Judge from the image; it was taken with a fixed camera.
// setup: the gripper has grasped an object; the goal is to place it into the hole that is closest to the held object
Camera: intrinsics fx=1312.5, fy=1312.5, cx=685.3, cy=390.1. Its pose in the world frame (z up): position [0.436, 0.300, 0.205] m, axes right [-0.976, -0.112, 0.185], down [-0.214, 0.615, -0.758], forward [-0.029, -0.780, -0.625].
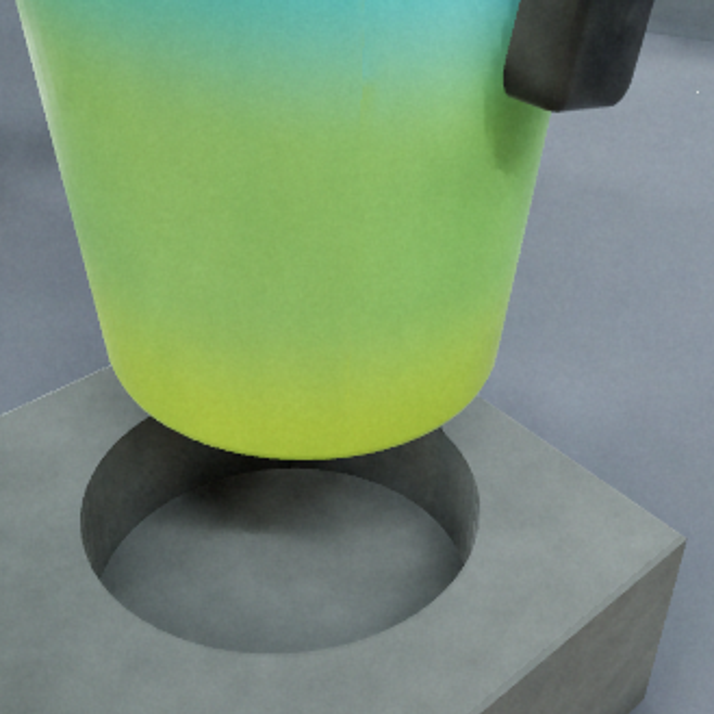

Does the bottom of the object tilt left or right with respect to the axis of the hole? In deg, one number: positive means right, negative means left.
1

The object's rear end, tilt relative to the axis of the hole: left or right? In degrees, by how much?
Left, 1 deg

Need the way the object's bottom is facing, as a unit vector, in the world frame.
[-0.02, 0.01, -1.00]

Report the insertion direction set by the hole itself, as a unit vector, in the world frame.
[0.00, 0.00, -1.00]

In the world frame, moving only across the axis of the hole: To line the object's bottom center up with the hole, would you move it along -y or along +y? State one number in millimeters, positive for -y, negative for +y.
-7.7

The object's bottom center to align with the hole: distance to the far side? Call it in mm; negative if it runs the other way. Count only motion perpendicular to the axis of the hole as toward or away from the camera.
-7.1

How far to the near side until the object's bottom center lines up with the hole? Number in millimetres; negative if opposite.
7.1

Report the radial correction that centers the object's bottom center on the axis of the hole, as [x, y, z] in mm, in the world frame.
[0.4, 7.7, 0.0]

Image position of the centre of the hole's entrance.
[288, 501]

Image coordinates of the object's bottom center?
[310, 343]

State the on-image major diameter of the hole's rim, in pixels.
400 px

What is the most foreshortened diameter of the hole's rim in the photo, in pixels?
273 px

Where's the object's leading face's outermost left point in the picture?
[112, 343]

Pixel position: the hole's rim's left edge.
[80, 506]

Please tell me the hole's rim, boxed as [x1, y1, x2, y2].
[80, 379, 480, 653]

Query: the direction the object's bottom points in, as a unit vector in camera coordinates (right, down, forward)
[-0.17, 0.77, 0.62]

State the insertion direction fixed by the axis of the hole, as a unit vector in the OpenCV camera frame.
[-0.18, 0.76, 0.62]

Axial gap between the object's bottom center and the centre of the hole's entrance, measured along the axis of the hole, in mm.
23.9 mm

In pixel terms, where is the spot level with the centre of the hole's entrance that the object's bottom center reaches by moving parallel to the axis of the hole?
[309, 467]

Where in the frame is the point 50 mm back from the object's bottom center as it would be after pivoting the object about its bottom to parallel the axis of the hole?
[312, 5]

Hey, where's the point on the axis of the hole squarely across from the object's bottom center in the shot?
[287, 376]

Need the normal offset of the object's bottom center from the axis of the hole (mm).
7.7 mm
